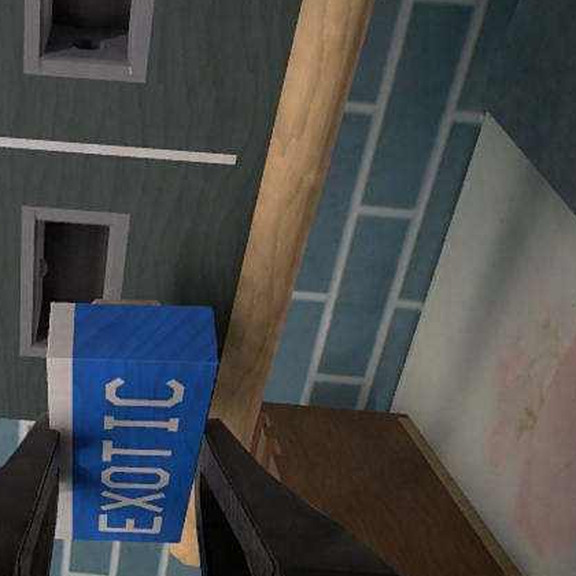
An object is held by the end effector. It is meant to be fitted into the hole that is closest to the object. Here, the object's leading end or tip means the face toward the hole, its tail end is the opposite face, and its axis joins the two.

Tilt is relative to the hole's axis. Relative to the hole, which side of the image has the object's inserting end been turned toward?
Left
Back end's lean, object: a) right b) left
a
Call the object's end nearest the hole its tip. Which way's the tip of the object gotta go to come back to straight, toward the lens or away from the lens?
Away
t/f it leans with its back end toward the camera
false
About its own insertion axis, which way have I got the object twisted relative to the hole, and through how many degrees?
Counterclockwise, through 2.5 degrees.
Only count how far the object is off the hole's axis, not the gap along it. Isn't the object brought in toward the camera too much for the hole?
No
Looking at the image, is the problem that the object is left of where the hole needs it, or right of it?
It's right of it.
